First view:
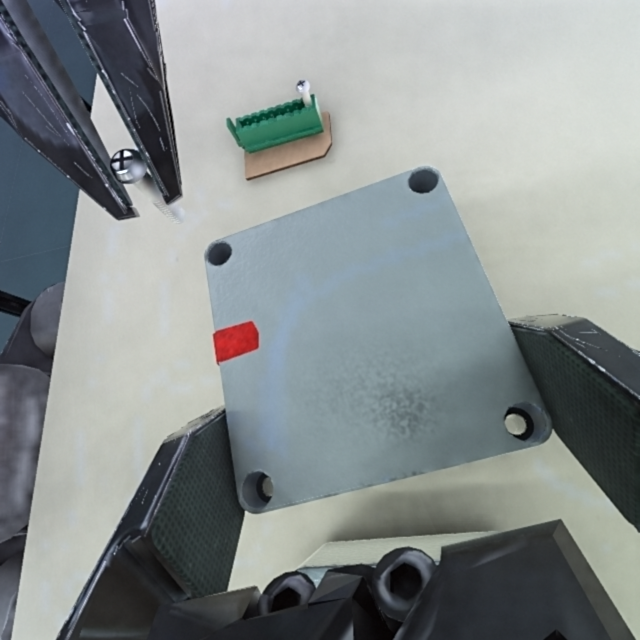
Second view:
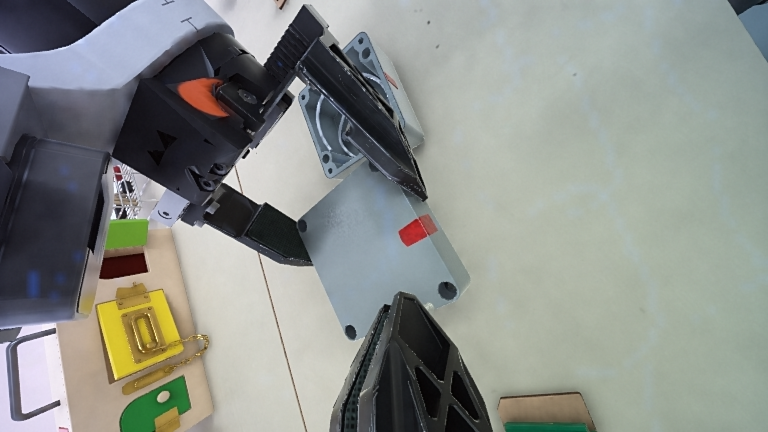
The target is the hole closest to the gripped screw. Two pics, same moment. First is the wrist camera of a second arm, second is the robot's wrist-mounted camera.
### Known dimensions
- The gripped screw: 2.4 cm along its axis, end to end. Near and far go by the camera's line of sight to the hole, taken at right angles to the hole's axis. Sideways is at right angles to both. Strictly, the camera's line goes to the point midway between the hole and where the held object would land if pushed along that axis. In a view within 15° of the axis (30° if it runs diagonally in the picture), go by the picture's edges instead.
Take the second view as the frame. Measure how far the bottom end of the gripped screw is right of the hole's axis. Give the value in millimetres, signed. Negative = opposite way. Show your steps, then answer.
Leading end at (430, 307), hole at (447, 290)
Gap along the axis ≈ 20.6 mm
Pushed straight in, it lands at (446, 290)
Its miss has a component of 1.0 px left
Scale that way ≈ 2.32 px/mm
Offset = 1.0 / 2.32 = 0.4 mm
=> -0.4

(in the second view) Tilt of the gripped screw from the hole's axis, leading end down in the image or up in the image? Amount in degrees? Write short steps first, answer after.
Leading end at (430, 307)
10 mm back along its center line: (415, 316)
If it were straight, that would be at (420, 318)
The difference has a component of 1.2 px up in the image
At about 2.97 px/mm, that's 1.2 / 2.97 = 0.4 mm
Its back end leans asin(0.4 / 10) = 2° that way, so its leading end points down in the image
=> down, 2°

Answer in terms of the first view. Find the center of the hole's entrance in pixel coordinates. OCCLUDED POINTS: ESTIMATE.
(219, 253)

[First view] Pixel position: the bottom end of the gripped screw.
(180, 217)

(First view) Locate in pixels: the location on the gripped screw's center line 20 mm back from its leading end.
(133, 171)

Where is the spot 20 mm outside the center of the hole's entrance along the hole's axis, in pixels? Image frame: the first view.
(180, 218)

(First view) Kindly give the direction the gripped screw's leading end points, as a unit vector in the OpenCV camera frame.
[0.12, 0.22, 0.97]

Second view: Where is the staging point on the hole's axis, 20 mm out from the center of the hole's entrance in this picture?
(431, 307)

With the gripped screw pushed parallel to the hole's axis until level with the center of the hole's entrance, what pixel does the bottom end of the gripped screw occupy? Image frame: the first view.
(220, 254)
